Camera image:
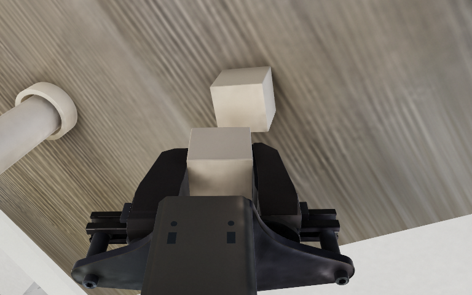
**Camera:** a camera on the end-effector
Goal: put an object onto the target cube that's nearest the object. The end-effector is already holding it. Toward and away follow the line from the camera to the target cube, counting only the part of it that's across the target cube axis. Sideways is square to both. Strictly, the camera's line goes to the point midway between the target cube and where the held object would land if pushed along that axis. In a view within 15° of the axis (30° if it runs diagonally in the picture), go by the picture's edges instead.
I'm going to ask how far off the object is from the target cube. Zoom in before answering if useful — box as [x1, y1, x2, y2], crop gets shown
[140, 70, 320, 250]
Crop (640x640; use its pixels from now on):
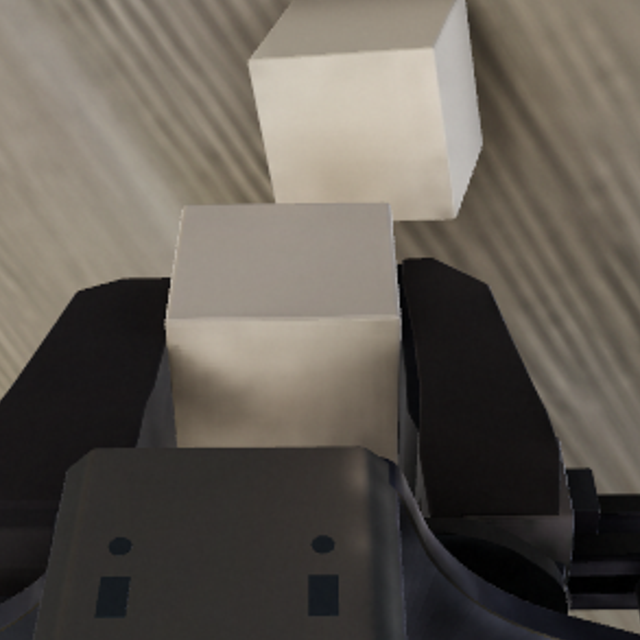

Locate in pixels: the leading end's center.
(289, 290)

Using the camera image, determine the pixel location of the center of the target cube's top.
(352, 142)

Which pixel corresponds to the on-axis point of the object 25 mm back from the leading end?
(287, 399)

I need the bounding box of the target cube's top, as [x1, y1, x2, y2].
[244, 47, 457, 226]

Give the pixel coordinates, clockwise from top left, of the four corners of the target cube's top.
(244, 58), (434, 47), (457, 223), (278, 226)

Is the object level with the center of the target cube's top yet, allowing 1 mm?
No

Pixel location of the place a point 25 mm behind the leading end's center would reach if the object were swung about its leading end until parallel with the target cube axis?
(236, 391)

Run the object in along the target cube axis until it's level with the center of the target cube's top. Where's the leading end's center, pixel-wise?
(342, 190)

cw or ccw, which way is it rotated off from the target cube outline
cw

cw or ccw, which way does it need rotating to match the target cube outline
ccw

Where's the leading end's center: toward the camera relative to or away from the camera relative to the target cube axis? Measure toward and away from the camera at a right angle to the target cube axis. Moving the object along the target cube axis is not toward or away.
Away

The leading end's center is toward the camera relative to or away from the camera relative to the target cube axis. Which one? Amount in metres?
Away, 0.009 m

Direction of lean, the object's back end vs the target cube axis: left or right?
Right

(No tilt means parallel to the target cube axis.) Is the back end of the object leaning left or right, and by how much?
Right, 15°

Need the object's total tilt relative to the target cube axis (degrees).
16°

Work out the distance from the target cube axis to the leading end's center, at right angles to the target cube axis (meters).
0.009 m
